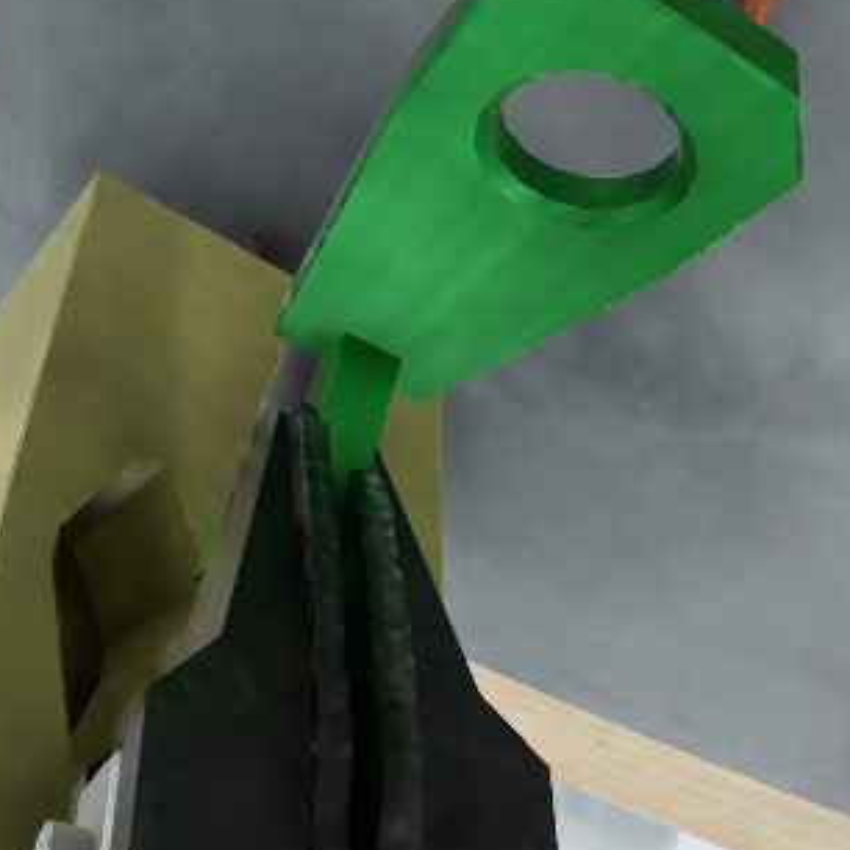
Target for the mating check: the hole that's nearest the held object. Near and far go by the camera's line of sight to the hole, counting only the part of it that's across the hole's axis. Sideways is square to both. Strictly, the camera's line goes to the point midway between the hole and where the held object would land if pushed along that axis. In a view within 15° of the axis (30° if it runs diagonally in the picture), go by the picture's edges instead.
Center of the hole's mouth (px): (128, 604)
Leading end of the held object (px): (271, 443)
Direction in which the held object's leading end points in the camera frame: [-0.34, 0.38, 0.86]
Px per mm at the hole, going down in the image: 9.6
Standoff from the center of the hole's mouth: 11 mm
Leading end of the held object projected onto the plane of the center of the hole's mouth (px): (220, 482)
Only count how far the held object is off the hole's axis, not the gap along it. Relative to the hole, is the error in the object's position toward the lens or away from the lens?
Away from the lens
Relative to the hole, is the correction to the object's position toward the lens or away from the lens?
Toward the lens
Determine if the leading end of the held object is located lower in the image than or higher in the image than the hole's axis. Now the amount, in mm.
5 mm higher
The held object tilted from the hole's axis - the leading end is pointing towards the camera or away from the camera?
Away
